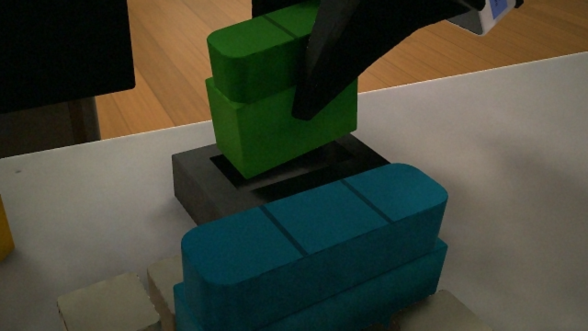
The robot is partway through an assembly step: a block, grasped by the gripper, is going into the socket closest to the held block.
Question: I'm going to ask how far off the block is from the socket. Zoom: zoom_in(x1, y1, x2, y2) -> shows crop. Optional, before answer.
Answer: zoom_in(110, 0, 430, 320)
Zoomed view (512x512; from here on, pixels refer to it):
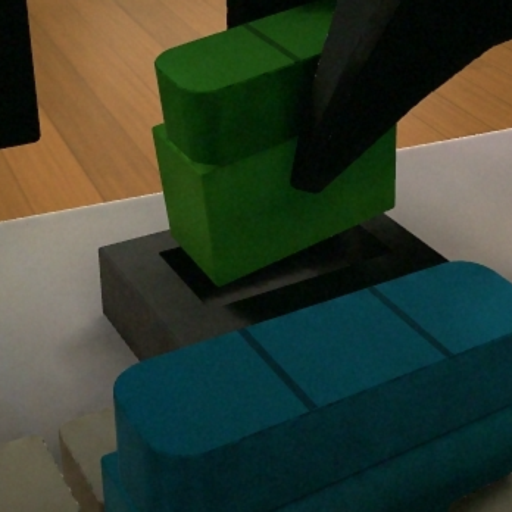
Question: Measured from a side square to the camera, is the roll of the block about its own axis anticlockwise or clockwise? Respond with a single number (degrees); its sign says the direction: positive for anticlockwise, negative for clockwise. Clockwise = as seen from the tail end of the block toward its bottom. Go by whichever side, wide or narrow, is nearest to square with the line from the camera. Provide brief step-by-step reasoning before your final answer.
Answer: Across its bottom, its midline runs from [193, 260] to [367, 185]
Square to the camera, that would run from [181, 229] to [386, 213]
So it's rolled about 30° anticlockwise
Answer: 30
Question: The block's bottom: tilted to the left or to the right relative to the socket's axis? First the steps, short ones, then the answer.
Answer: Bottom at [284, 221]
50 mm back along its center line: [272, 69]
If it were straight, that would be at [293, 60]
The difference has a component of 20.7 px to the left
At about 3.77 px/mm, that's 20.7 / 3.77 = 5.5 mm
Its tail end leans asin(5.5 / 50) = 6° that way, so its bottom points to the right
Answer: right
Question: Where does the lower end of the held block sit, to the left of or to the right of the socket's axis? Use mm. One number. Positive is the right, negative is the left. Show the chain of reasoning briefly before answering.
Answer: Bottom at [284, 221], socket at [277, 252]
Gap along the axis ≈ 12.3 mm
Pushed straight in, it lands at [282, 255]
Its miss has a component of 4.4 px to the right
Scale that way ≈ 3.26 px/mm
Offset = 4.4 / 3.26 = 1.3 mm
Answer: 1.3
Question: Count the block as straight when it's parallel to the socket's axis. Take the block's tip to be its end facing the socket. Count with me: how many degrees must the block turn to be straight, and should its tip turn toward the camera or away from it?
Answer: 7 degrees, toward the camera.
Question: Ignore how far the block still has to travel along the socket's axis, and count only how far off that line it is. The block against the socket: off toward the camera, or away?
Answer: toward the camera
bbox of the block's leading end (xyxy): [170, 164, 396, 288]
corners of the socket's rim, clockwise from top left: [157, 252], [334, 204], [394, 251], [209, 309]
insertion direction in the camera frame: [-0.06, 0.84, 0.54]
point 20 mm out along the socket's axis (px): [281, 195]
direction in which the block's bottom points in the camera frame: [0.05, 0.76, 0.64]
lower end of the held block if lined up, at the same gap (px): [279, 217]
